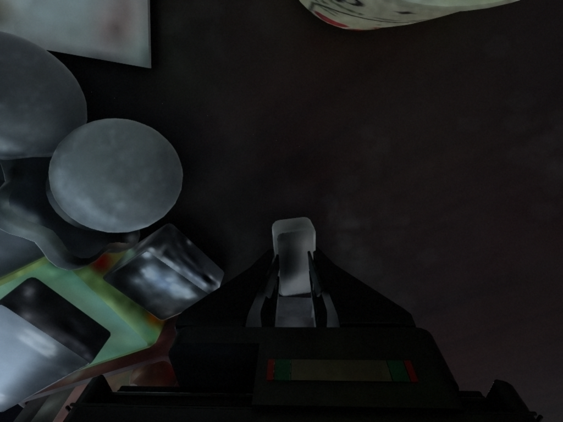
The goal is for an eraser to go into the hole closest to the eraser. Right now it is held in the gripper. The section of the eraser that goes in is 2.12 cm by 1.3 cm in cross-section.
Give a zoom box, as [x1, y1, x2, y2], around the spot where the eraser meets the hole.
[230, 190, 360, 320]
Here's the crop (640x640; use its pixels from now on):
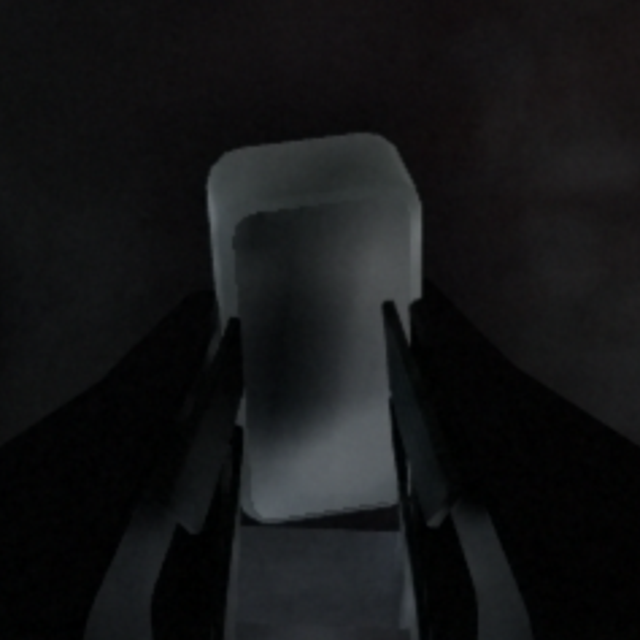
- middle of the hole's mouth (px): (317,575)
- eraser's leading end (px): (322,481)
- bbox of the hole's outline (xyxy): [215, 525, 418, 629]
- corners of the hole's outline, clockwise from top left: (224,525), (410,532), (418,629), (215,621)
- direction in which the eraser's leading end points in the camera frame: [0.06, 0.90, 0.43]
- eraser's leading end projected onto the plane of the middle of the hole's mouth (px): (318,576)
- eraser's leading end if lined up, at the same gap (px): (321,480)

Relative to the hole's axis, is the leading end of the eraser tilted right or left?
right

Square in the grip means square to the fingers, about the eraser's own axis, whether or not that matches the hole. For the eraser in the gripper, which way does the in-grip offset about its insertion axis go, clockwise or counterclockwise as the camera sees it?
counterclockwise

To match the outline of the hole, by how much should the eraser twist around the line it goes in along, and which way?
Clockwise, 10°.

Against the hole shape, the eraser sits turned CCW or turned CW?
CCW

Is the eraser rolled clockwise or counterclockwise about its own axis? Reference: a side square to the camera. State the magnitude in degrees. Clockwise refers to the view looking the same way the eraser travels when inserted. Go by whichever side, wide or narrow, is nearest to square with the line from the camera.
counterclockwise, 8°
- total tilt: 4°
